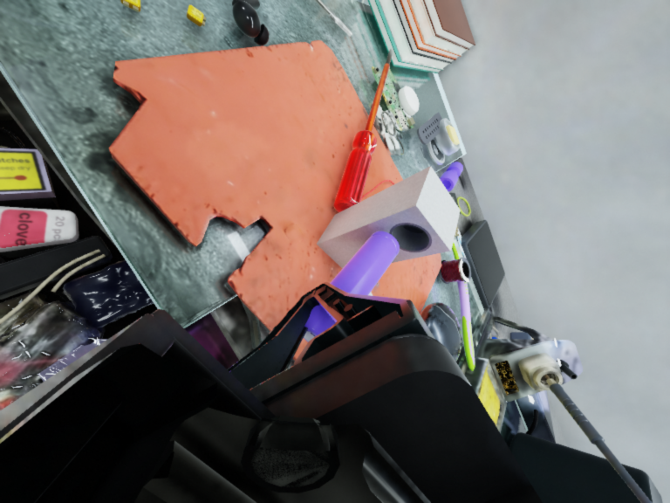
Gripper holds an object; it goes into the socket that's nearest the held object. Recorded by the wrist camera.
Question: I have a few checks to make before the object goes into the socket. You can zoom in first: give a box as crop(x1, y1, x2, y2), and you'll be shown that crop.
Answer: crop(320, 190, 470, 340)
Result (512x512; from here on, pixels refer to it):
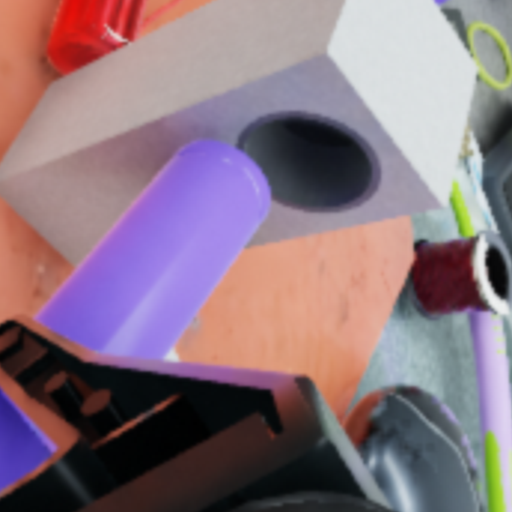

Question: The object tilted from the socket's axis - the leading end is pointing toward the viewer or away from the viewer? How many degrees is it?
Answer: away, 5 deg

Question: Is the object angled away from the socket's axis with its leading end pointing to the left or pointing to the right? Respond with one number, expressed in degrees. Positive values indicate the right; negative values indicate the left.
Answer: 11

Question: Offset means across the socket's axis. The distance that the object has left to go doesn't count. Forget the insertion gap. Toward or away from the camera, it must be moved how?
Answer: Toward the camera

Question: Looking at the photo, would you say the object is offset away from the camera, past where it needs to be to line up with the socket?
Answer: Yes

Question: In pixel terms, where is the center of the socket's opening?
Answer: [305, 164]

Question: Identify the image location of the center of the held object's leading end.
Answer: [223, 181]

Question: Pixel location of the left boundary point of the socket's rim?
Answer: [245, 143]

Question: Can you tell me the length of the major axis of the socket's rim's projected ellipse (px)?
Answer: 131 px

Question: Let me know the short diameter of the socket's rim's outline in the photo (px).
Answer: 85 px

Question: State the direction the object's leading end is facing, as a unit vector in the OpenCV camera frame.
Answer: [0.58, -0.60, 0.55]

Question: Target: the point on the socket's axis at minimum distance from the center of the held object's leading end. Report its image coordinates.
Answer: [298, 184]

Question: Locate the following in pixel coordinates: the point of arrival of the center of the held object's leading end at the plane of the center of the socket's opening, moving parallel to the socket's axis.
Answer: [230, 163]

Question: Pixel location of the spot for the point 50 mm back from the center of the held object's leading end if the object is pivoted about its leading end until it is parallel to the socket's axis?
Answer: [109, 449]
